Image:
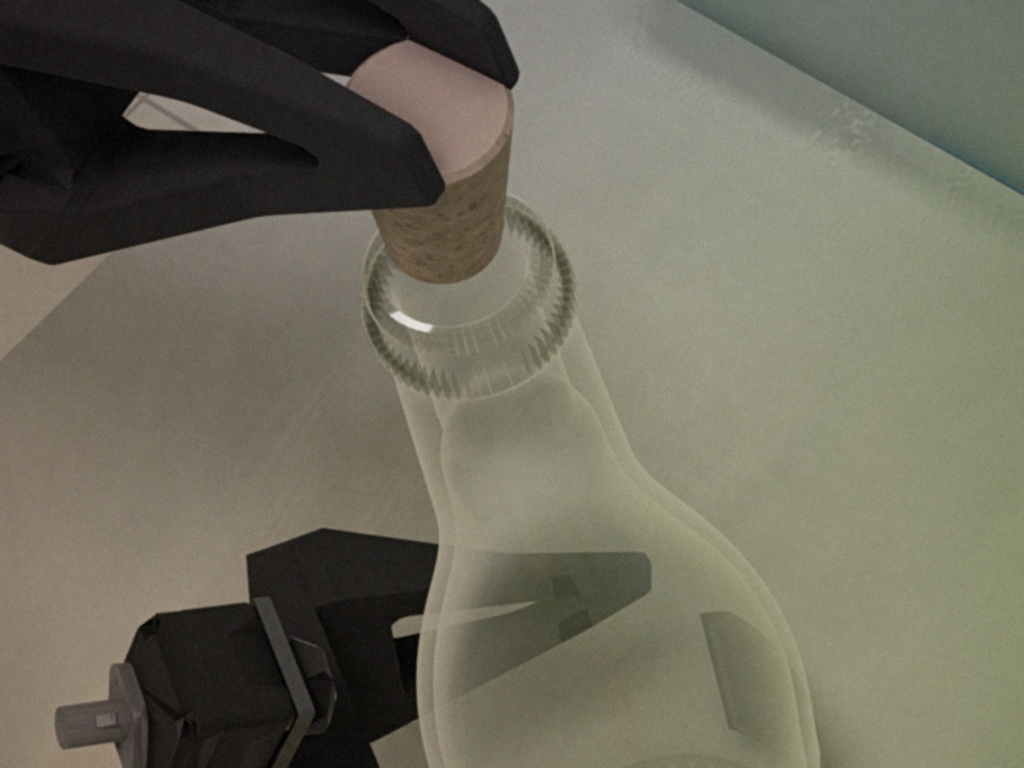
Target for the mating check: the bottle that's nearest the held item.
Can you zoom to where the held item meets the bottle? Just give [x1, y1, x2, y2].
[260, 0, 640, 380]
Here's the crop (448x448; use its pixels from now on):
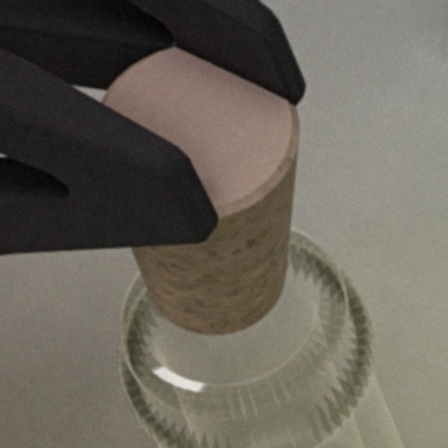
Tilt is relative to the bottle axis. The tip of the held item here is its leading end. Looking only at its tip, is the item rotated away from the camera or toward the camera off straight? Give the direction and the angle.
Away from the camera, 7°
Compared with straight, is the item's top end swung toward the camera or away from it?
The top end is swung toward the camera.
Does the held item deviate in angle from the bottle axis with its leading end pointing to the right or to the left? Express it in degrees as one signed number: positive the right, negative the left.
-6
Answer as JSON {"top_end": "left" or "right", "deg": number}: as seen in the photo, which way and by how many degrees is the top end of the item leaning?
{"top_end": "right", "deg": 6}
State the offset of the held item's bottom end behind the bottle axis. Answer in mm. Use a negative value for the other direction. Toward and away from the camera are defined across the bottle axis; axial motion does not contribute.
0.3
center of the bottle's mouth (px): (229, 305)
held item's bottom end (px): (216, 277)
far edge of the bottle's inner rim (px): (205, 237)
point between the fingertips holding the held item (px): (243, 130)
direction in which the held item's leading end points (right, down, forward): [0.04, 0.44, 0.90]
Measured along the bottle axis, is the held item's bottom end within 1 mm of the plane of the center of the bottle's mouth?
no
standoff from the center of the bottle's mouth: 5.9 mm
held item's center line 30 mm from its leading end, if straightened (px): (162, 125)
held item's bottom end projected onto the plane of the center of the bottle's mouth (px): (226, 304)
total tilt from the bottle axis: 9 degrees
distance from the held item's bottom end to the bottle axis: 0.4 mm
